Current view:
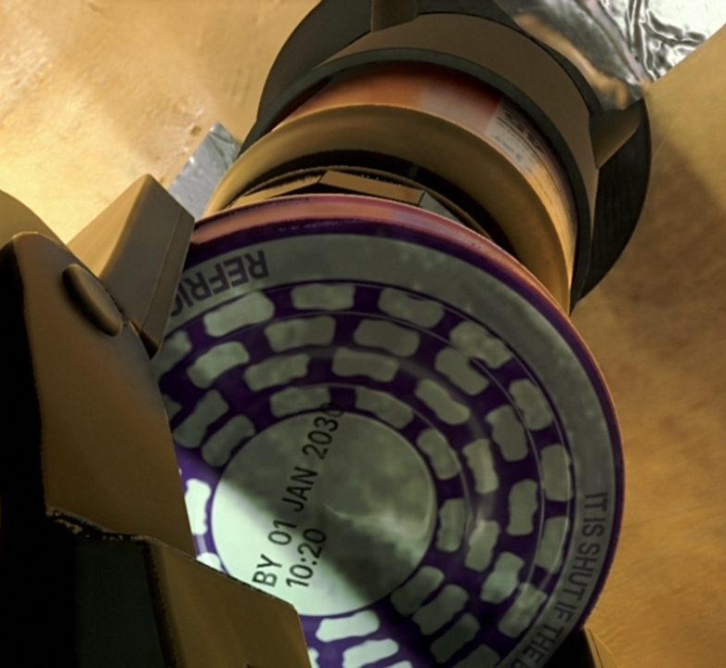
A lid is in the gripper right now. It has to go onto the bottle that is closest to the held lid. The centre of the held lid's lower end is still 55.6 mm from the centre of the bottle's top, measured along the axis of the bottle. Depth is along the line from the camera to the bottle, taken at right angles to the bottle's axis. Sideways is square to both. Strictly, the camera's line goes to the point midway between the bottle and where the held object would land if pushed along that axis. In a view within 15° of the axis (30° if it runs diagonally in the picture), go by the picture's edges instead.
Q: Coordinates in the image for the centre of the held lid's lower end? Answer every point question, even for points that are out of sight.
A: (317, 487)
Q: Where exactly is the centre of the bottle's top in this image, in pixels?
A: (336, 364)
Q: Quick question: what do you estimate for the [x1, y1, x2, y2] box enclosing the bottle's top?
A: [163, 185, 523, 523]
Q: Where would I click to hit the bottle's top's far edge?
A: (270, 503)
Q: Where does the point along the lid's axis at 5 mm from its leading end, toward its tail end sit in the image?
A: (323, 507)
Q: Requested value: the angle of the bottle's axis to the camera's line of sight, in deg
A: 27°
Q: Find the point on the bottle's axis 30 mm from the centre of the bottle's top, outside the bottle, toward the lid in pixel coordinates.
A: (290, 452)
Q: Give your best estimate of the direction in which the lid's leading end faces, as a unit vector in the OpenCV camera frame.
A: [-0.12, -0.31, 0.94]
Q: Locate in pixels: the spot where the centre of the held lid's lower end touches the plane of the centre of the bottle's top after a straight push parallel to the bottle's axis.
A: (398, 308)
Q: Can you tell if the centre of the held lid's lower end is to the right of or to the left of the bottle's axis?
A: right
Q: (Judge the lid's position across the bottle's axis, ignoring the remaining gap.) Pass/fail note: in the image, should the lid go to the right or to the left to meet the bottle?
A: To the left
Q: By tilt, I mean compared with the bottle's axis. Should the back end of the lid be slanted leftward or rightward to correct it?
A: It should be slanted leftward.
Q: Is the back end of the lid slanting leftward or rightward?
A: It slants rightward.
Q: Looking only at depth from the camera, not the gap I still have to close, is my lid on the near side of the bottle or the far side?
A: It's on the near side.
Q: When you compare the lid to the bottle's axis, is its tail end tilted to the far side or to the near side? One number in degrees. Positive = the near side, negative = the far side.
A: 13
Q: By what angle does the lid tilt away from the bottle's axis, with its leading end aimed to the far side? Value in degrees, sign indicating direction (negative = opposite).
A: 13
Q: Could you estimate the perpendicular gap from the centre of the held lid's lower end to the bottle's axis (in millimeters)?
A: 14.5 mm
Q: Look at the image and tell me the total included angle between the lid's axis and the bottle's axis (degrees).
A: 20°
